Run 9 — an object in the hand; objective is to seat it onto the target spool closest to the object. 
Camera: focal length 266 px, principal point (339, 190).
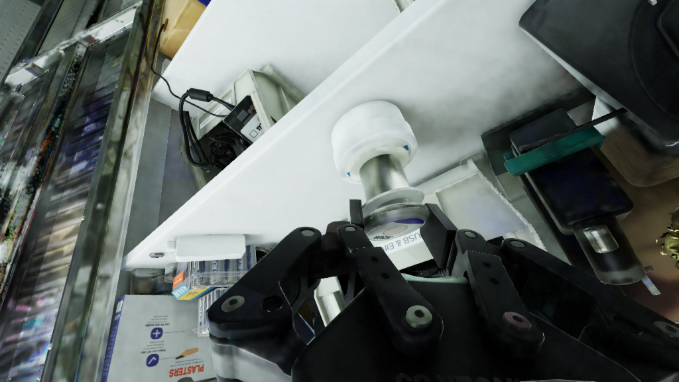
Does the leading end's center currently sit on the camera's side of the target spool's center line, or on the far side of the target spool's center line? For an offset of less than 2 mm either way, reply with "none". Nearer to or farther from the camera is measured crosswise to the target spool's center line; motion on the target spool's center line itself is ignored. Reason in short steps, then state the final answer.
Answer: Leading end at (389, 213), target spool at (392, 207)
Gap along the axis ≈ 5.3 mm
Pushed straight on, it lands at (387, 205)
Its miss has a component of 3.5 px towards the camera
Scale that way ≈ 0.58 px/mm
Offset = 3.5 / 0.58 = 6.0 mm
So: camera's side
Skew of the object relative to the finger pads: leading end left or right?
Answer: left
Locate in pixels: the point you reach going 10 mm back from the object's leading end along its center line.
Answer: (394, 228)
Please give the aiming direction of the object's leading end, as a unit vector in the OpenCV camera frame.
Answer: [-0.20, -0.87, 0.46]
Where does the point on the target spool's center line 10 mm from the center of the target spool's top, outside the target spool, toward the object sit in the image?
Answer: (396, 221)
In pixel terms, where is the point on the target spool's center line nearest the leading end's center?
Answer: (394, 214)
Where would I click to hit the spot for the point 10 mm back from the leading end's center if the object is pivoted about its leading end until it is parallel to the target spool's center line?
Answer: (394, 228)
